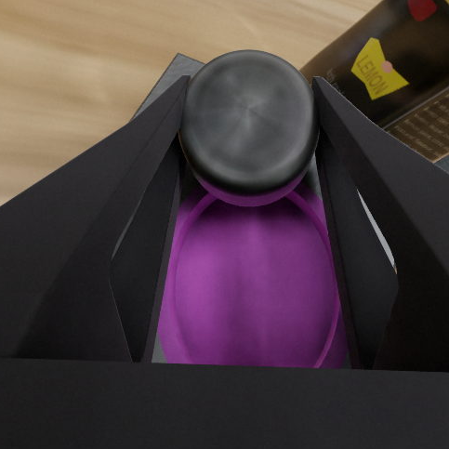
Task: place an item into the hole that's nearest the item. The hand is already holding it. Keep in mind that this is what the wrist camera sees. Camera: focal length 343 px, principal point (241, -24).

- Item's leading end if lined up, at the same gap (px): (252, 263)
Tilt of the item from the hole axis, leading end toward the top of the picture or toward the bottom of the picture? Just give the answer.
Up
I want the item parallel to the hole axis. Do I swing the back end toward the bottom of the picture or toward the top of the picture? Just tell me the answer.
Up
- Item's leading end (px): (248, 130)
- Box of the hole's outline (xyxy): [168, 177, 339, 403]
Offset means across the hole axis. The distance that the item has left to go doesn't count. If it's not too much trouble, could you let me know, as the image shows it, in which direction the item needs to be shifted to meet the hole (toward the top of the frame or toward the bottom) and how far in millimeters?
Toward the bottom of the frame, 33 mm
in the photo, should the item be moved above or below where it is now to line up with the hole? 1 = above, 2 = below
2
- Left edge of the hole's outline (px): (169, 270)
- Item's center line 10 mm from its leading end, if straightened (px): (248, 115)
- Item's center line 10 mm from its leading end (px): (248, 118)
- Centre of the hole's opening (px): (253, 270)
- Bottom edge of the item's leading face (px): (250, 207)
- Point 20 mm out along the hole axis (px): (252, 257)
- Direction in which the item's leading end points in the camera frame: [0.02, 0.68, 0.74]
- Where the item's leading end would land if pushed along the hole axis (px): (249, 145)
